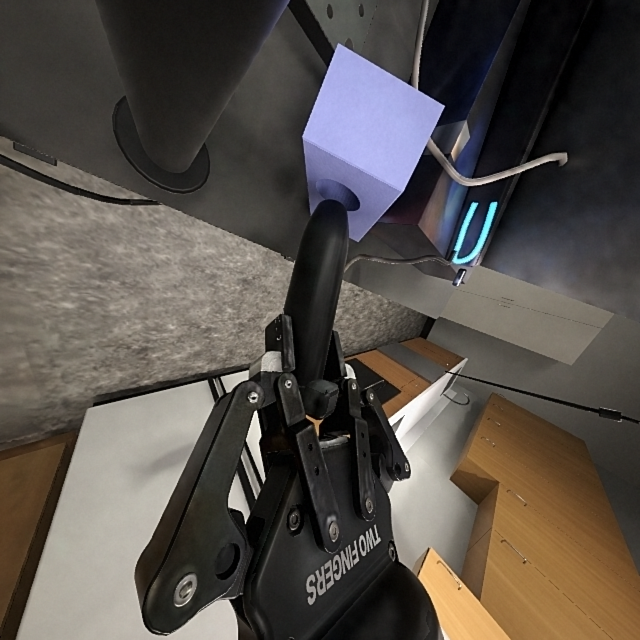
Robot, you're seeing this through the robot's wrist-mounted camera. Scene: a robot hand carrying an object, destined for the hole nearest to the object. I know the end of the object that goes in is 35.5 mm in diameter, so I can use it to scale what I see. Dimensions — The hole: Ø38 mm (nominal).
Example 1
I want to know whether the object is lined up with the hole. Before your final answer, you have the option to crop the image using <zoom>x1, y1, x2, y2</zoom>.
<zoom>220, 170, 450, 400</zoom>
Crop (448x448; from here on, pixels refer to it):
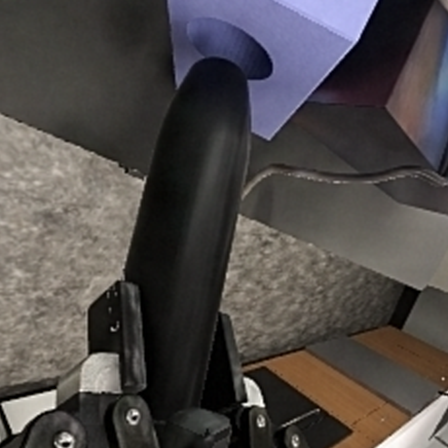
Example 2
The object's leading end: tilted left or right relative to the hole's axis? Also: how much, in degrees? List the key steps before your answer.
Leading end at (218, 77)
50 mm back along its center line: (194, 188)
If it were straight, that would be at (170, 189)
The difference has a component of 20.4 px right
At about 2.4 px/mm, that's 20.4 / 2.4 = 8.5 mm
Its tail end leans asin(8.5 / 50) = 10° that way, so its leading end points left
=> 10 degrees left
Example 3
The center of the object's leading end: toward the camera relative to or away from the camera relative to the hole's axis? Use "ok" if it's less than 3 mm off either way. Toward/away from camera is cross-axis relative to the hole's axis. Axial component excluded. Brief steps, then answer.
Leading end at (218, 77), hole at (229, 51)
Gap along the axis ≈ 8.7 mm
Pushed straight in, it lands at (227, 57)
Its miss has a component of 5.8 px away from the camera
Scale that way ≈ 1.13 px/mm
Offset = 5.8 / 1.13 = 5.1 mm
=> Away
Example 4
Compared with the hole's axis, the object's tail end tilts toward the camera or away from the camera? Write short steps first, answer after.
If it were straight, the object would be seen about 70° from end-on
It's seen about 52° from end-on
Its tail end leans 70 - 52 = 18° toward the camera, so its leading end points away from the camera
=> Toward
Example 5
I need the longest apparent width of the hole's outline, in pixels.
97
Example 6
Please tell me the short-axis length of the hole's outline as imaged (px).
45
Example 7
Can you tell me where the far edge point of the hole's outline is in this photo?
(222, 70)
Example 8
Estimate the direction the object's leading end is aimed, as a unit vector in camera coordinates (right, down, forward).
[0.21, -0.97, 0.13]
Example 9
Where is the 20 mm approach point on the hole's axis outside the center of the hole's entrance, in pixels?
(208, 100)
